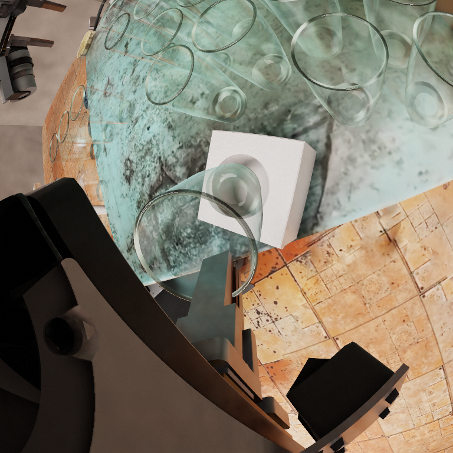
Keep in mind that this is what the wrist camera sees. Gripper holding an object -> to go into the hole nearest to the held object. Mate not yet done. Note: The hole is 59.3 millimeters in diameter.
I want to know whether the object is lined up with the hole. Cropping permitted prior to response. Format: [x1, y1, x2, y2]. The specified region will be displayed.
[70, 70, 350, 350]
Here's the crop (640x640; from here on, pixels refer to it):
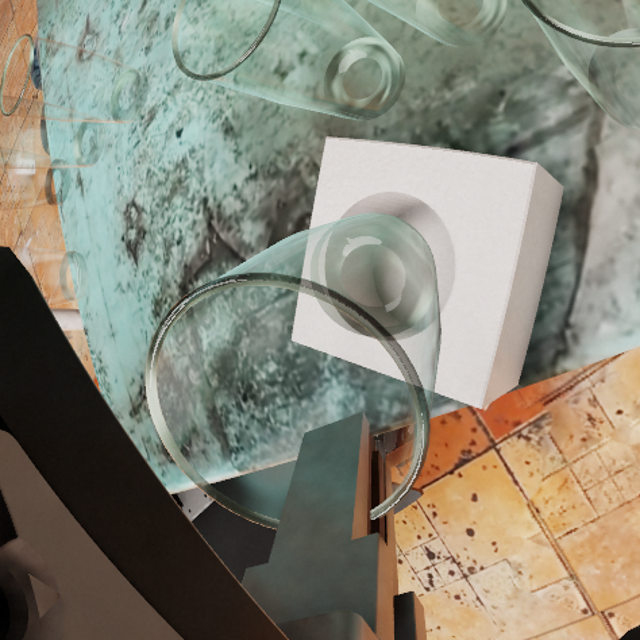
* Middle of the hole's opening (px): x=385, y=266
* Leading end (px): x=376, y=271
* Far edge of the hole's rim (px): x=324, y=264
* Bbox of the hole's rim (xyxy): [324, 191, 455, 341]
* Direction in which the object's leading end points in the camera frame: [0.22, -0.42, 0.88]
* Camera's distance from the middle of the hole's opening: 21.0 cm
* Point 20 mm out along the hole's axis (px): x=358, y=265
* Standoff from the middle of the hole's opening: 10.7 mm
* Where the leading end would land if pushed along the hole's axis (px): x=389, y=271
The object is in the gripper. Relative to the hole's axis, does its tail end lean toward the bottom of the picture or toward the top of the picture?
Down
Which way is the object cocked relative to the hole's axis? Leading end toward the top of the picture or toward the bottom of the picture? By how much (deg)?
Up, 16 degrees
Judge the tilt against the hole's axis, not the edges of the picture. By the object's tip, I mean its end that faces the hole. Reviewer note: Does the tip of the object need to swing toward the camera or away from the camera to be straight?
The tip needs to swing 20° toward the camera.
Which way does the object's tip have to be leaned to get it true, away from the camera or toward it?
Toward
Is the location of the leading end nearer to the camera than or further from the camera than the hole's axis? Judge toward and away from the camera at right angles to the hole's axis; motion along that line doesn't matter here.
Nearer
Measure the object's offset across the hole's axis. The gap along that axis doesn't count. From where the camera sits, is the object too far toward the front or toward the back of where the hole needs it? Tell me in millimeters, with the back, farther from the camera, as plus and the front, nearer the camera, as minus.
-2.0 mm
